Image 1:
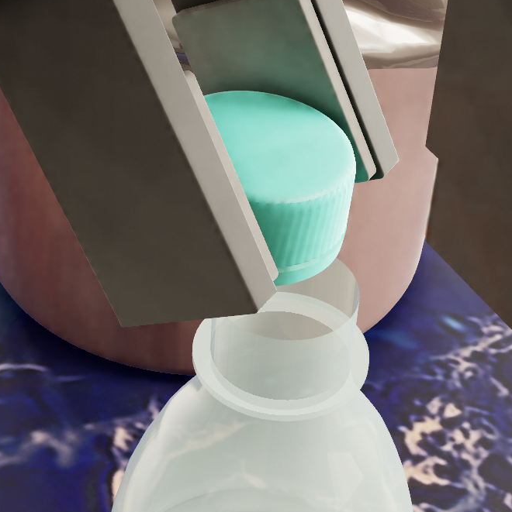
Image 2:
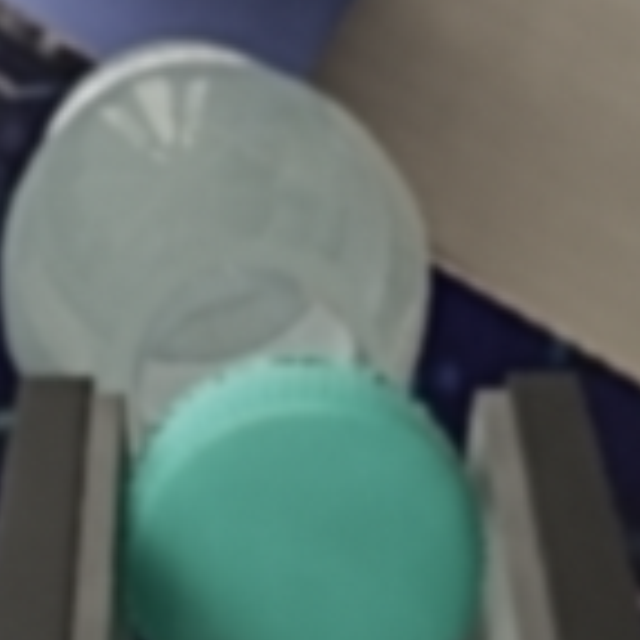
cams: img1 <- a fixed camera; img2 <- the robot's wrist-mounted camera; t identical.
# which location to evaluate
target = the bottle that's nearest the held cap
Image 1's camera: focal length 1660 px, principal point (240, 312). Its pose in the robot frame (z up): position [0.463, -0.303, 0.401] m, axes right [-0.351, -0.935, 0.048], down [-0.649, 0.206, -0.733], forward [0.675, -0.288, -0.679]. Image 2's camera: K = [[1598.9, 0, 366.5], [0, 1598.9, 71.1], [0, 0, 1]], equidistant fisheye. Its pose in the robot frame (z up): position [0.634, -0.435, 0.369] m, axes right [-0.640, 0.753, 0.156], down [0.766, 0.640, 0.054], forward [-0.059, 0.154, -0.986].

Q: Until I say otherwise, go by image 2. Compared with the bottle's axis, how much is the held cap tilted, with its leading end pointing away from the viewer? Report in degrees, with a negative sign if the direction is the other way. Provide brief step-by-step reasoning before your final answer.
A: Leading end at (297, 521)
10 mm back along its center line: (302, 550)
If it were straight, that would be at (310, 556)
The difference has a component of 8.2 px toward the viewer
At about 10.1 px/mm, that's 8.2 / 10.1 = 0.8 mm
Its tail end leans asin(0.8 / 10) = 5° that way, so its leading end points away from the viewer
=> 5

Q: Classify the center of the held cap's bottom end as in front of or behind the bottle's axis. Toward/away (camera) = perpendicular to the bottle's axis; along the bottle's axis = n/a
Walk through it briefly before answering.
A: Image 2: leading end at (297, 521), bottle at (247, 378)
Image 1: leading end at (245, 222), bottle at (281, 349)
Let g be the gap along the axis, d the offset away from image 2's camera, and s the offset to the right in image 2
s ≈ 0.1 mm
In image 2 it looks 14.8 mm out along the axis: 0.26 g + 0.97 d = 14.8
In image 1 it looks 20.8 mm out along the axis: 0.72 g + 0.08 d - 0.69 s = 20.8
Solving: g = 28.1 mm, d = 7.7 mm
=> Behind

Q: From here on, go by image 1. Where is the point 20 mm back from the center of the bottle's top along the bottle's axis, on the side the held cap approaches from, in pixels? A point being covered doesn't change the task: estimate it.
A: (288, 266)

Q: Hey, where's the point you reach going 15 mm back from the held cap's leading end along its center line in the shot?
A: (258, 151)

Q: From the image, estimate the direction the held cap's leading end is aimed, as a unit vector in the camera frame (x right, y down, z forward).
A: [-0.14, 0.75, 0.65]

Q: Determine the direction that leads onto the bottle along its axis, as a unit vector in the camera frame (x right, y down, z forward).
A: [-0.05, 0.73, 0.68]

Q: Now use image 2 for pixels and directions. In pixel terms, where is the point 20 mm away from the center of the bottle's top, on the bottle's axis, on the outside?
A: (263, 425)

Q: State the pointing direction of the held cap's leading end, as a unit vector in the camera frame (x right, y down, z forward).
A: [-0.09, 0.01, 1.00]

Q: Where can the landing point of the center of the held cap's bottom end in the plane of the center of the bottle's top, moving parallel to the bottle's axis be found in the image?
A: (269, 441)

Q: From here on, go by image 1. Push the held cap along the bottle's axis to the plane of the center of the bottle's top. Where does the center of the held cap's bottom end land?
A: (238, 341)

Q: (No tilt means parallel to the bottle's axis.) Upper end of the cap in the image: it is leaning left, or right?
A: right

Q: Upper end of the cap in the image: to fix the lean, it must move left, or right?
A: left

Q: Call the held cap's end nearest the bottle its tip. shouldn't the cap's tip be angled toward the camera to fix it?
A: no

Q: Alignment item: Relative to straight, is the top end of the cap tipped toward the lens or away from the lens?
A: The top end is tipped 2° away from the lens.
